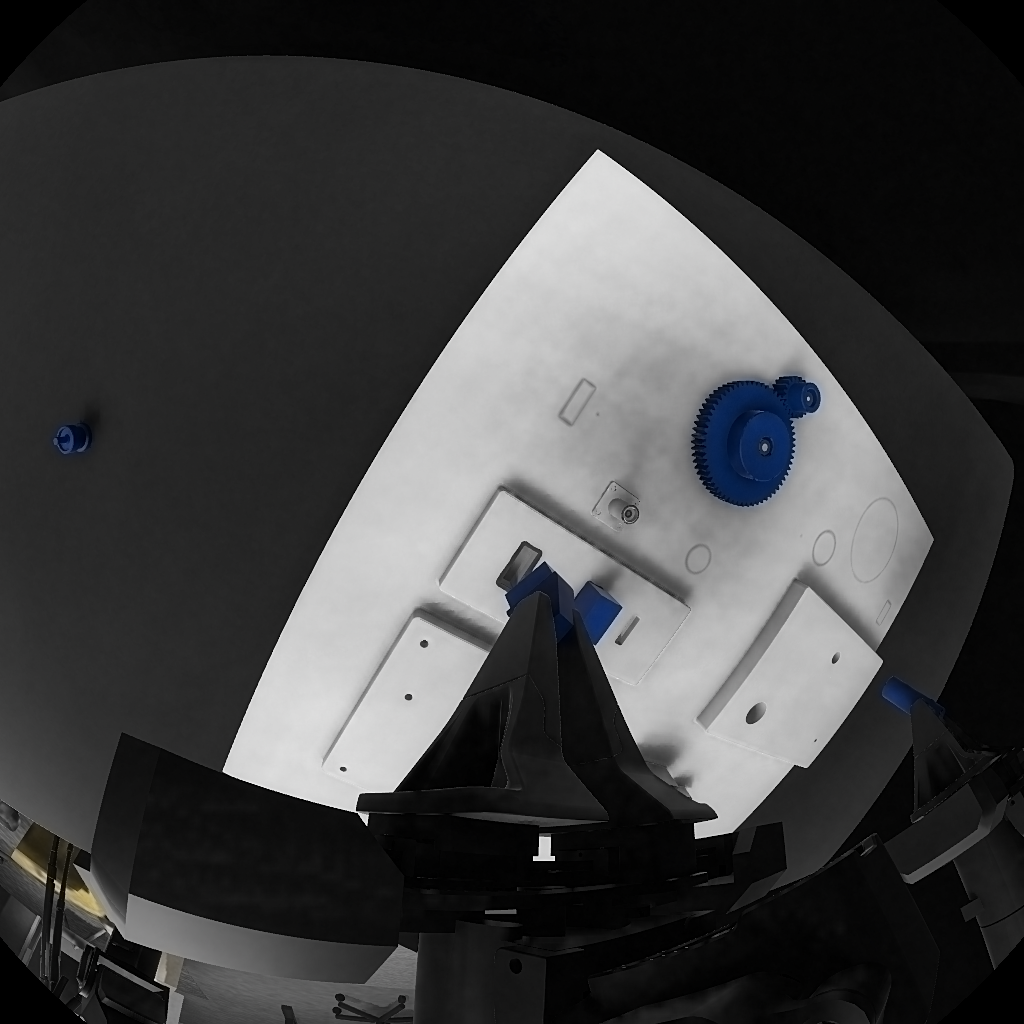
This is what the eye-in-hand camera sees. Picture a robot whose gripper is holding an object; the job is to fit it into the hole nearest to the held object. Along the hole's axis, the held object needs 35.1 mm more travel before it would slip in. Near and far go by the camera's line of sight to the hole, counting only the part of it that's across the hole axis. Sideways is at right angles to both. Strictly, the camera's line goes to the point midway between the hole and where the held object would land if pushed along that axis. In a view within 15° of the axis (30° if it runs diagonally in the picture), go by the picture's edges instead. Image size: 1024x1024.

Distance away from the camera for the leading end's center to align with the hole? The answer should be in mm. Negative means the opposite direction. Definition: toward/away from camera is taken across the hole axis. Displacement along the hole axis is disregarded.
8
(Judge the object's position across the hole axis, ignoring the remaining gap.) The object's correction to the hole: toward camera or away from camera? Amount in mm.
Away from camera, 8 mm.
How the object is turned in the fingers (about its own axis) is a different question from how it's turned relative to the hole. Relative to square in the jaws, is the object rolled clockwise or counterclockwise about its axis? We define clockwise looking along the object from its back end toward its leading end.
clockwise
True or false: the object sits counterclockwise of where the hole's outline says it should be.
False.
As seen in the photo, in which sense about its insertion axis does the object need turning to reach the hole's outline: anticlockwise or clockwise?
anticlockwise
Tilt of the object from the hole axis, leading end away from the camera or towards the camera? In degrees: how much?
12.9 deg towards
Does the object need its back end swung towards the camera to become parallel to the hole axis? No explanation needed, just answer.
yes
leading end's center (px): (530, 583)
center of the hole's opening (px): (519, 568)
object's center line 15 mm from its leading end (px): (543, 608)
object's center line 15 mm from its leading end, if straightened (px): (540, 600)
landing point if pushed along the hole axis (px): (511, 553)
